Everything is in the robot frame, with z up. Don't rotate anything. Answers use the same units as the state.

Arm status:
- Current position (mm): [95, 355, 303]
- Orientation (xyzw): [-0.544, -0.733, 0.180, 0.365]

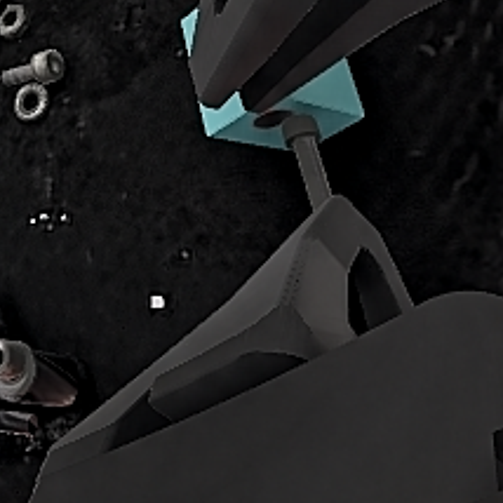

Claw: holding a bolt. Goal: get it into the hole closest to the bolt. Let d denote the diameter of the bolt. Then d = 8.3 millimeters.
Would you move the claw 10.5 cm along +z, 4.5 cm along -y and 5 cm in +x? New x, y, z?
[145, 310, 408]
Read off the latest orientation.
[-0.544, -0.733, 0.180, 0.365]
